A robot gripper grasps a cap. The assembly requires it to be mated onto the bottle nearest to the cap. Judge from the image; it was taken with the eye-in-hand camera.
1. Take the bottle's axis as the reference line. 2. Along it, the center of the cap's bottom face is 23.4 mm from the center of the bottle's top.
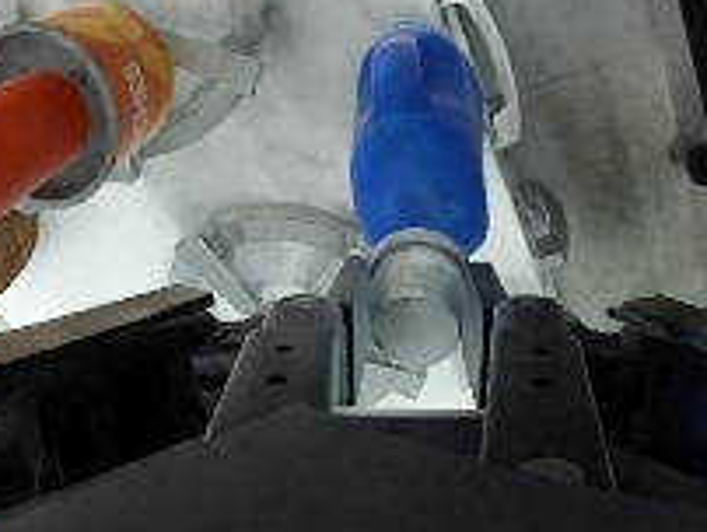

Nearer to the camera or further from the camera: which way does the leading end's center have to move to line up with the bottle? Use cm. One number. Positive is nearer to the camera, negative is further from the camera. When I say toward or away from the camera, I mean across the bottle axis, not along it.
0.0
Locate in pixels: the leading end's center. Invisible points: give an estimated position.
(417, 274)
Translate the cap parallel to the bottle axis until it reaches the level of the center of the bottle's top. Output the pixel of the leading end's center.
(417, 225)
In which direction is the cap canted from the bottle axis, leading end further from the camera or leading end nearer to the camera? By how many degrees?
further, 3.1°
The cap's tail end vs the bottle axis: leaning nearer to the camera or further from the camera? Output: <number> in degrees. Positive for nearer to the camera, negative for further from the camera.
3.1
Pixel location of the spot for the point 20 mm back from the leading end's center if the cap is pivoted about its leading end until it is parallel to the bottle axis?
(418, 326)
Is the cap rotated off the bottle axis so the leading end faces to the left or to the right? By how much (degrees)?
right, 1.0°
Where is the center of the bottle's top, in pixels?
(418, 224)
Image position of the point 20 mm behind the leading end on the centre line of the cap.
(416, 322)
